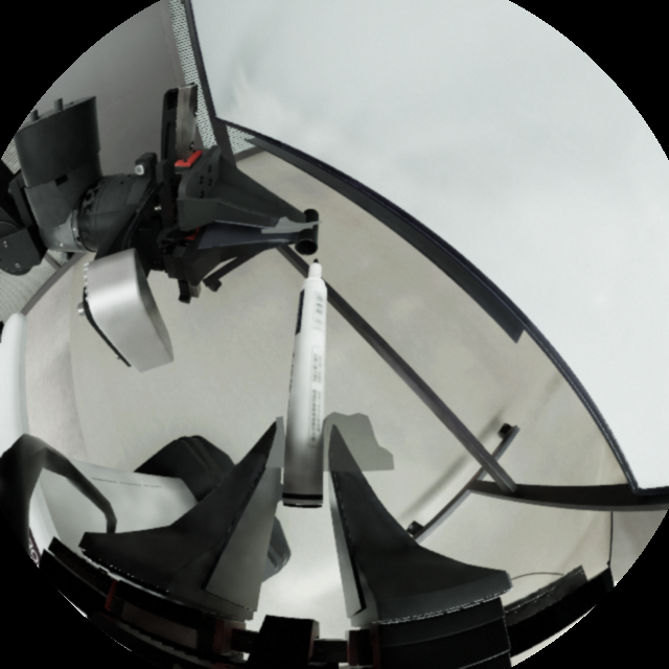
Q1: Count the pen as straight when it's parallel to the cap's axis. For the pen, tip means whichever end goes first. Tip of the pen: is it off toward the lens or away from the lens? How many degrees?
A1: Away from the lens, 4°
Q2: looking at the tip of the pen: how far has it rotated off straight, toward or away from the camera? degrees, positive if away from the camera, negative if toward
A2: +4°
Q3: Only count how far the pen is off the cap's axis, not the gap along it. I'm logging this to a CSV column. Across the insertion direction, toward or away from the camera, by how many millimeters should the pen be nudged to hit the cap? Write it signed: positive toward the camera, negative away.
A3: 7
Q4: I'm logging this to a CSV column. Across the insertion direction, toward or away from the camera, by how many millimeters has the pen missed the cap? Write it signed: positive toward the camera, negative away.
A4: -7
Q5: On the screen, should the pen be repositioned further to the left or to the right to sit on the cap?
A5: It should be repositioned further to the left.
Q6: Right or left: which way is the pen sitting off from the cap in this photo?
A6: right
